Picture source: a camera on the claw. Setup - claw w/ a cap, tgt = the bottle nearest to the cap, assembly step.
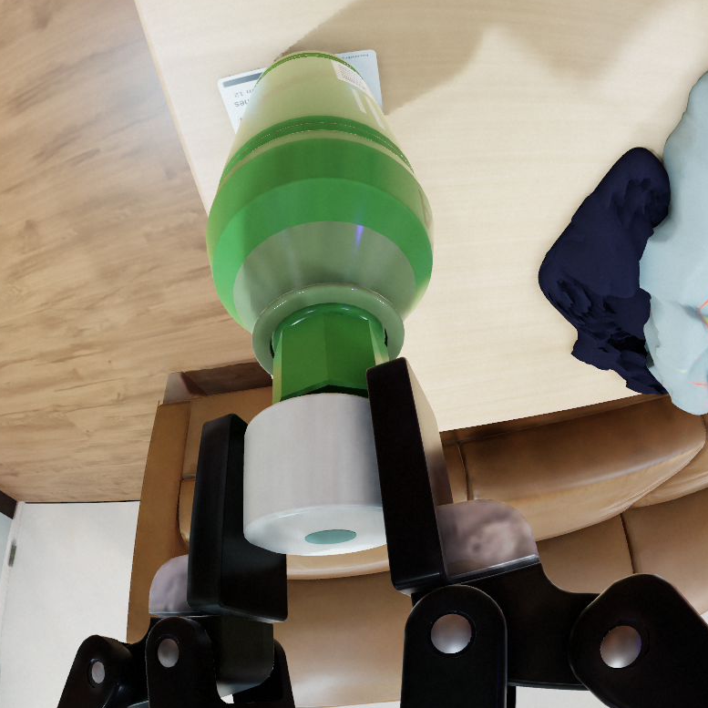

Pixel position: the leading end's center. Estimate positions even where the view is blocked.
(322, 434)

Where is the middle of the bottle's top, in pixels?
(334, 418)

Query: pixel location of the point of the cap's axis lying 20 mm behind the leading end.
(330, 533)

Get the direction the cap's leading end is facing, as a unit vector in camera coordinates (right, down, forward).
[-0.09, -0.79, 0.61]

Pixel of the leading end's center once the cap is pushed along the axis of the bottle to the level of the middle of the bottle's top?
(321, 424)

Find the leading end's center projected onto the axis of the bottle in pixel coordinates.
(335, 428)

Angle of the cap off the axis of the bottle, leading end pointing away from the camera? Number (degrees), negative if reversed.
-2

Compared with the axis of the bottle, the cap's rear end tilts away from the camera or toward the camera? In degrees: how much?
Away, 2°

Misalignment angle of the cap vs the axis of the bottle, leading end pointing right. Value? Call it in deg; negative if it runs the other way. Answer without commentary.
-1

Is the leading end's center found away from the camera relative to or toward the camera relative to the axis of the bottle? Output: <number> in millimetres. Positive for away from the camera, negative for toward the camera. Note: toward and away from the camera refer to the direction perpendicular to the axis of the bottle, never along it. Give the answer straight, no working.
2

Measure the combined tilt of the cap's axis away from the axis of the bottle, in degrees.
2°
